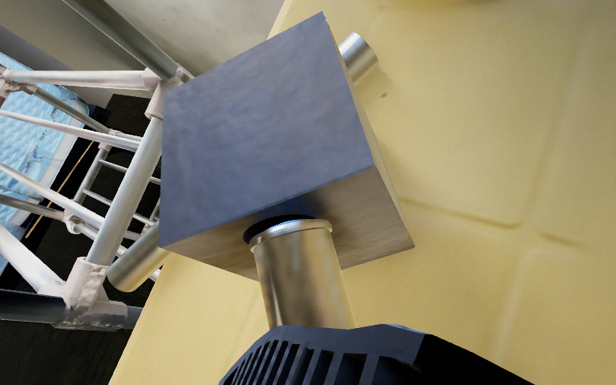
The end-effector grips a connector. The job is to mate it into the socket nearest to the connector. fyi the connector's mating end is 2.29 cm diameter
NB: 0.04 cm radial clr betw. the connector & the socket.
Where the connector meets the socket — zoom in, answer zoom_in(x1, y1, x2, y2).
zoom_in(200, 150, 400, 350)
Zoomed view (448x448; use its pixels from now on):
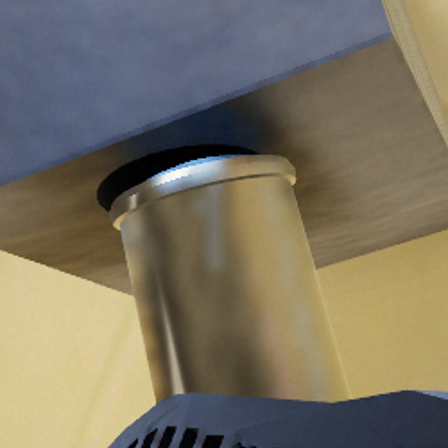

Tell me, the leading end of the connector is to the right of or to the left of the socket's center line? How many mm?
right, 1.8 mm

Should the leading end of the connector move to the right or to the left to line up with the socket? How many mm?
left, 1.8 mm

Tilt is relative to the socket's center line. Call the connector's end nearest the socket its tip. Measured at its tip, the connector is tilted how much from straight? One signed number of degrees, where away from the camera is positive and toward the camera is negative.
-11.0°

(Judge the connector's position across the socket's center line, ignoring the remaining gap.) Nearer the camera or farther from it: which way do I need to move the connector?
Farther from it.

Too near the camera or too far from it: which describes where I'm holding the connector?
Too near the camera.

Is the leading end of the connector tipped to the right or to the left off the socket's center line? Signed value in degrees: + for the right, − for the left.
-4.1

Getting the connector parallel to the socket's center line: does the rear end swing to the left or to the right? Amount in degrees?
left, 4.1 degrees
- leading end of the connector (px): (196, 165)
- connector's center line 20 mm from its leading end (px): (236, 330)
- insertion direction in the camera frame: [-0.18, -0.85, 0.49]
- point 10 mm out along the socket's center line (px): (197, 257)
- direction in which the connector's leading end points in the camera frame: [-0.25, -0.92, 0.31]
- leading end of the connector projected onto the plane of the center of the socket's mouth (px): (194, 153)
